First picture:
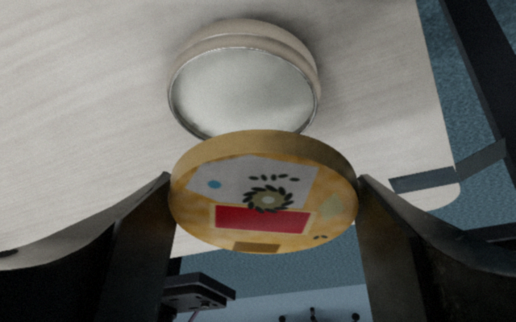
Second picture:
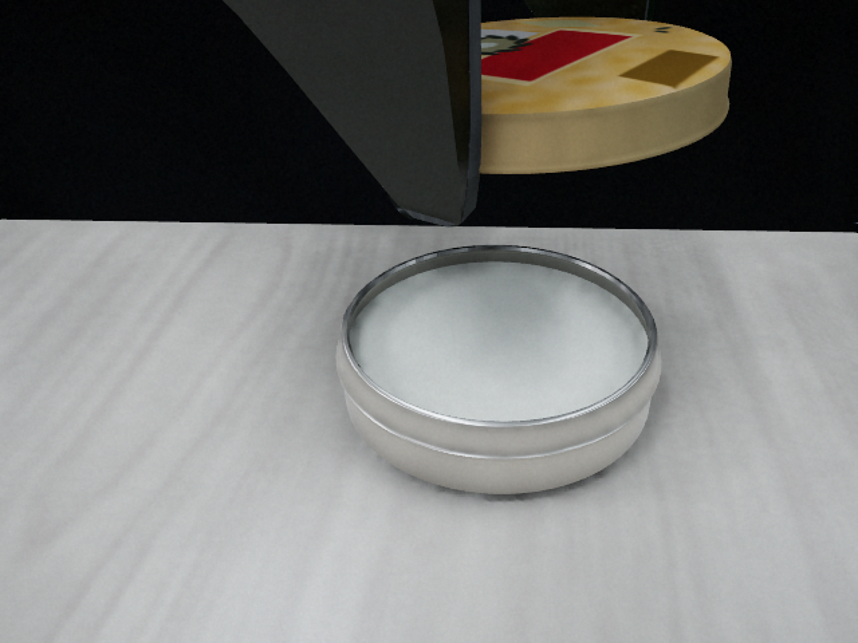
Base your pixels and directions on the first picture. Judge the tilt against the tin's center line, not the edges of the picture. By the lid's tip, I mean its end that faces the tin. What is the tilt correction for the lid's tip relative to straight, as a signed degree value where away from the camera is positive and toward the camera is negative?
-4°
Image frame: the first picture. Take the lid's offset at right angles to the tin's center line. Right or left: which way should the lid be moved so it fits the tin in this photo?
left
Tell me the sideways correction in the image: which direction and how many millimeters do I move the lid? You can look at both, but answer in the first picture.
Left, 11 mm
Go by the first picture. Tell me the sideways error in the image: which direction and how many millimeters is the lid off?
Right, 11 mm
